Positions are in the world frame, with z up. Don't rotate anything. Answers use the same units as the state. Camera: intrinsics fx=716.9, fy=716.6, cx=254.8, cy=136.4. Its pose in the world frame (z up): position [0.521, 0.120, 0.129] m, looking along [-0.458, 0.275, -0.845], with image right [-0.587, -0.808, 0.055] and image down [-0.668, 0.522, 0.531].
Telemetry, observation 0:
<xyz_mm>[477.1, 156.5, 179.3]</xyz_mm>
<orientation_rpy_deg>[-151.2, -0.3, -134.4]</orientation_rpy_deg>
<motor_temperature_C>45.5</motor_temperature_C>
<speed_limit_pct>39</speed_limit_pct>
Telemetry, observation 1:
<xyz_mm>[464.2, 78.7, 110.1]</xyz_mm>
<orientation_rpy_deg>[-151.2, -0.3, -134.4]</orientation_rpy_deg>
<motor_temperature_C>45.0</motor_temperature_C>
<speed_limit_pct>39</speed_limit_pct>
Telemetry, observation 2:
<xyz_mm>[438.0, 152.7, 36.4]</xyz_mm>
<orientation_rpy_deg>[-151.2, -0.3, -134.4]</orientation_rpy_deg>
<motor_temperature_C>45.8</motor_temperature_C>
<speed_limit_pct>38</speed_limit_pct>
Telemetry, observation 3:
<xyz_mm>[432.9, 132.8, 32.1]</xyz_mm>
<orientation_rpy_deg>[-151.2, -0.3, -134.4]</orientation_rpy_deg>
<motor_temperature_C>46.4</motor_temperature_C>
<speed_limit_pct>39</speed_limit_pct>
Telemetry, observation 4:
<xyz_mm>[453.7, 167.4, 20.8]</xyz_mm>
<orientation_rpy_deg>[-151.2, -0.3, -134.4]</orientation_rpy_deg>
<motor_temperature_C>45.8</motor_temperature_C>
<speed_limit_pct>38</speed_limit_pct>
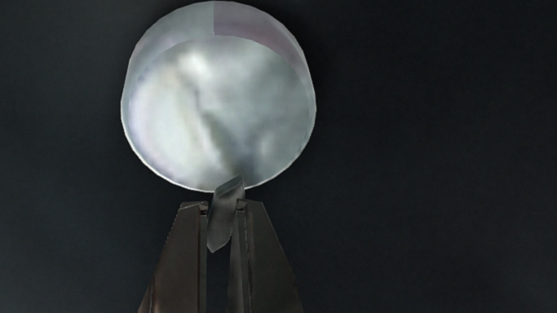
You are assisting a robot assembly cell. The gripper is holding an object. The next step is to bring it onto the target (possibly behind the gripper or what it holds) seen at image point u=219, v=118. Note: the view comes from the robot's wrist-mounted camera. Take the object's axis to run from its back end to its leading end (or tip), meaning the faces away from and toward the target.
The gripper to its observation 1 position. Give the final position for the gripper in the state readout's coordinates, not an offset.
[464.2, 78.7, 110.1]

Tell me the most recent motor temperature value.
45.8 C

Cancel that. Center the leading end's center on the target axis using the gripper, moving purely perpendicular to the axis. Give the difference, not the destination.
[14.0, -9.8, 0.0]
